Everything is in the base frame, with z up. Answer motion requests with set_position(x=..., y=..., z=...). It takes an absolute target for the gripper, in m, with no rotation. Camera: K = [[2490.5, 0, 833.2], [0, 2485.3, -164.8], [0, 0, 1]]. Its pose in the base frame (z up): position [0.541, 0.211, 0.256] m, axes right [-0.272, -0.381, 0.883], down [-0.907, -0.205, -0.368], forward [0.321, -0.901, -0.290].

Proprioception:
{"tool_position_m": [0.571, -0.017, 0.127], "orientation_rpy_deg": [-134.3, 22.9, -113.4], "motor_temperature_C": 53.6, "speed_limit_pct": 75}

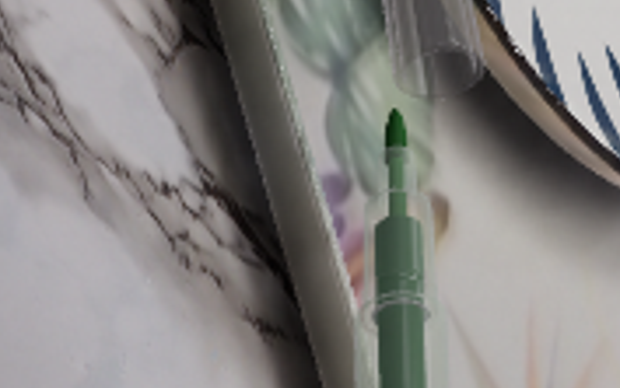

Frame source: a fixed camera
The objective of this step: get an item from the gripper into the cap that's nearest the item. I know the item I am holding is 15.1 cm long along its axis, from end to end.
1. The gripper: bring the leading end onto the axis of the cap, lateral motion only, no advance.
set_position(x=0.571, y=-0.020, z=0.132)
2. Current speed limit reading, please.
75%
